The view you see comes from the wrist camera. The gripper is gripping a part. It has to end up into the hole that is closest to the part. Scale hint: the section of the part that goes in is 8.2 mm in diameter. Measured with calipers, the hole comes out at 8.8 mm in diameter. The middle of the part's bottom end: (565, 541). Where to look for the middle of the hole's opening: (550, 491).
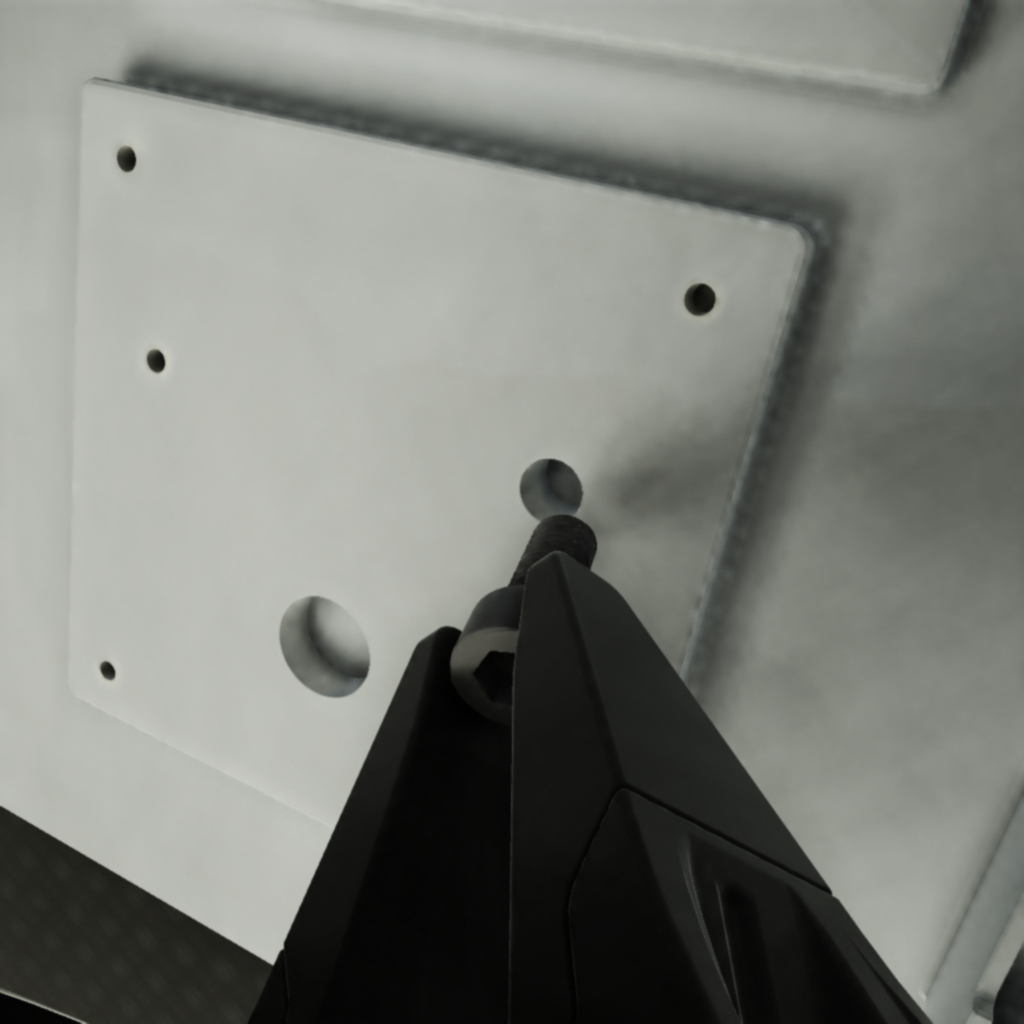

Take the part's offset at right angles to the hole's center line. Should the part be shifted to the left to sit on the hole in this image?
Yes
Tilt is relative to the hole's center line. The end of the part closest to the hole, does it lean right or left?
It leans left.
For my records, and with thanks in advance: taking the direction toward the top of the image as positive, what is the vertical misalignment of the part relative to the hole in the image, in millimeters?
-4.2 mm
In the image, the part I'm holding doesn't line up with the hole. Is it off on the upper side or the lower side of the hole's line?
lower
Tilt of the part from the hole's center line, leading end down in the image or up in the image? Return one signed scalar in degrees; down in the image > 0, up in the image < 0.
-13
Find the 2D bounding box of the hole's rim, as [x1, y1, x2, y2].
[520, 459, 581, 523]
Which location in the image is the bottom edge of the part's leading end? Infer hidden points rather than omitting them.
(566, 569)
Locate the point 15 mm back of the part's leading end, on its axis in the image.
(538, 607)
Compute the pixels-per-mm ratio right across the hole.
6.9
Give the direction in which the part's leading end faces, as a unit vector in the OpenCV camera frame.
[0.25, -0.47, 0.84]
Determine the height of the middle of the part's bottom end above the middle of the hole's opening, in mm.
7.3
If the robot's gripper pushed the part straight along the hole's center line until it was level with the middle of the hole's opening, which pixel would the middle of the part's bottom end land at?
(584, 526)
